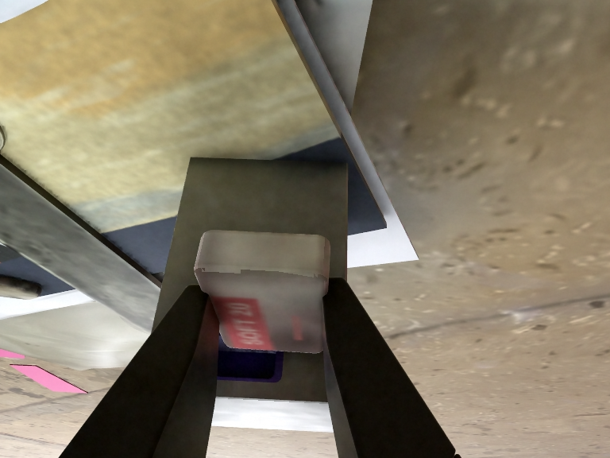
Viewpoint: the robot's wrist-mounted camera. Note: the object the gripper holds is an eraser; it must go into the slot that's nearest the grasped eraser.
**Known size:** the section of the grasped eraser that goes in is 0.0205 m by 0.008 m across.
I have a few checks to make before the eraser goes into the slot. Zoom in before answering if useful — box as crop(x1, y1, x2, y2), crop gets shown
crop(120, 158, 420, 458)
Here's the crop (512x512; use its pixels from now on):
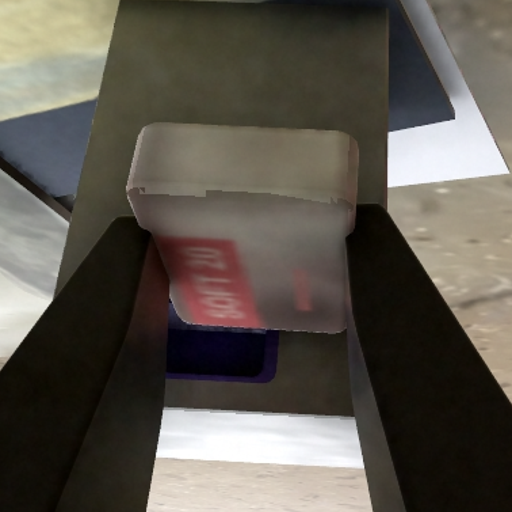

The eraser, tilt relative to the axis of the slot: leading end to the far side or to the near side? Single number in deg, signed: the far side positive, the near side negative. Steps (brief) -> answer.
Leading end at (266, 299)
30 mm back along its center line: (243, 168)
If it were straight, that would be at (248, 181)
The difference has a component of 13.9 px to the far side
At about 9.64 px/mm, that's 13.9 / 9.64 = 1.4 mm
Its tail end leans asin(1.4 / 30) = 3° that way, so its leading end points to the near side
Answer: -3

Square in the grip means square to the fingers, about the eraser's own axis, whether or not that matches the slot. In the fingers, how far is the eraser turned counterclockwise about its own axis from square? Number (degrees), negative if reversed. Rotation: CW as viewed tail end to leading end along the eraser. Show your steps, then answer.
Across its leading end, its midline runs from (184, 294) to (350, 305)
Square in the fingers, that would run from (183, 303) to (350, 296)
So it's rolled about 7° clockwise
Answer: -7

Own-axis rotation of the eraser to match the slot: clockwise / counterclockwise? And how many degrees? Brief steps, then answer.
Across its leading end, its midline runs from (184, 294) to (350, 305)
Matched to the slot, that would run from (184, 296) to (350, 303)
So it's rolled about 1° clockwise
Answer: 1° counterclockwise

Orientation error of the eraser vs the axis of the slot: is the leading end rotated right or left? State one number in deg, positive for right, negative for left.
0
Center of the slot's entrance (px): (180, 337)
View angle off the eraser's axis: 24°

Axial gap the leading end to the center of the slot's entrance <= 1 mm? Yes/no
No
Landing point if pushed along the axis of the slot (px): (269, 319)
